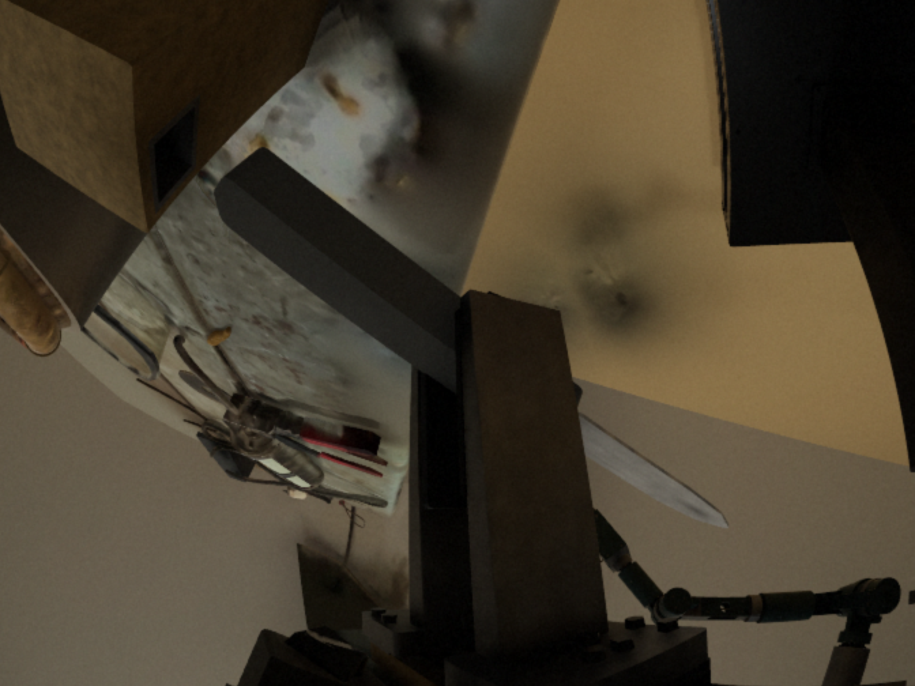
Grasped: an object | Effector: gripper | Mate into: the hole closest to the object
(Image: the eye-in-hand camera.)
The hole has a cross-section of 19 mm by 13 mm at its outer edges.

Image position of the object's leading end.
[231, 176]
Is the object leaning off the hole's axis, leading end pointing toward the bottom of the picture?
No
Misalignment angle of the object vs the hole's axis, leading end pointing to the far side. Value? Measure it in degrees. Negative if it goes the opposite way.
6
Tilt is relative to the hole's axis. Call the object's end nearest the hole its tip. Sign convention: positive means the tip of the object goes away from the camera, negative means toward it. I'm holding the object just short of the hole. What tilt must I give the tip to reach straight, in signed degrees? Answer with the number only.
-6
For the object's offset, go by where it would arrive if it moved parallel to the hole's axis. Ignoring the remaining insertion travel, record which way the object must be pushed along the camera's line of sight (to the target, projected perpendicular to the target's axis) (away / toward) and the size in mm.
Toward, 11.3 mm
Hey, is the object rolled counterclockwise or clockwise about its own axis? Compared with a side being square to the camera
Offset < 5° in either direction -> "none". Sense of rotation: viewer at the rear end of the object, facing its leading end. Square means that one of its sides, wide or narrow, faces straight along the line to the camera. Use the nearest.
Clockwise
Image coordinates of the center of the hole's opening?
[175, 156]
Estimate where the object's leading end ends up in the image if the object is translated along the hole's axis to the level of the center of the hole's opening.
[196, 157]
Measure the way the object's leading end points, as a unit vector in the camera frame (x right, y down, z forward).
[-0.78, -0.59, -0.20]
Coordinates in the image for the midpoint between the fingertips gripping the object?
[482, 331]
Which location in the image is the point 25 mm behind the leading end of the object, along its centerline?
[311, 240]
